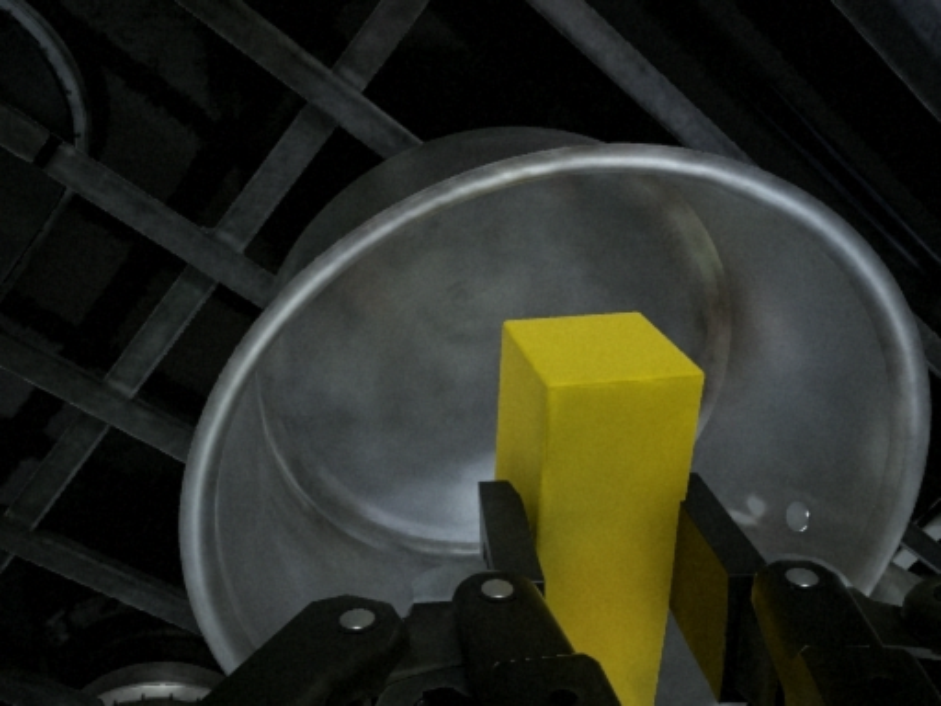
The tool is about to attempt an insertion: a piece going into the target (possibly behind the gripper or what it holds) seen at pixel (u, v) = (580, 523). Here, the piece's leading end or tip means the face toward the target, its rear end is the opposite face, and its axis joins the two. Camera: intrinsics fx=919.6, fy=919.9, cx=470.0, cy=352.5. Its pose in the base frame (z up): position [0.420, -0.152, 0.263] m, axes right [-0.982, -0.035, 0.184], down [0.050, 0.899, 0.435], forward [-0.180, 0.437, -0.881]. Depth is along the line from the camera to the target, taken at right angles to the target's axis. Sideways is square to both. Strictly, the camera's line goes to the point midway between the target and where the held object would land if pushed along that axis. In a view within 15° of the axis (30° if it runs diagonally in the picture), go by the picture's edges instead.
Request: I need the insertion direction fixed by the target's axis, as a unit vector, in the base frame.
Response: [0.00, 0.00, -1.00]
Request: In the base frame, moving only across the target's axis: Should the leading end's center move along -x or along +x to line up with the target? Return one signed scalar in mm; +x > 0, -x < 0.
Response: -6
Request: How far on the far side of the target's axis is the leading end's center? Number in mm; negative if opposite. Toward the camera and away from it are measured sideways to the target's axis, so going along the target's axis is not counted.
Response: -9
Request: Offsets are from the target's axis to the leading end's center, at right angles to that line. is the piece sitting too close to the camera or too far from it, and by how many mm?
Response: too close to the camera, 9 mm
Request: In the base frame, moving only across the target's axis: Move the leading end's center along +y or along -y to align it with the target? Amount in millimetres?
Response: +y, 7 mm
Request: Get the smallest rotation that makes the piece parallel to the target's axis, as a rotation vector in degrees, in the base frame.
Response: [-1, 3, 0]
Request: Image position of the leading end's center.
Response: [555, 504]
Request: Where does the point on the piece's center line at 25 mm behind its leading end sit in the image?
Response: [602, 585]
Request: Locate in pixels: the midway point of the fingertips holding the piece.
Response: [587, 528]
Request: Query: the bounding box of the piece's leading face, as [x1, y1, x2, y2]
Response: [483, 310, 639, 671]
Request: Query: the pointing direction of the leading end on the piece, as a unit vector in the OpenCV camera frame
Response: [-0.24, -0.41, 0.88]
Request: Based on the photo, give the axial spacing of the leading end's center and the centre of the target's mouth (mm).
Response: 3 mm
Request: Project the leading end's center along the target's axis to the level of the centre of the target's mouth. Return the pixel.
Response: [552, 496]
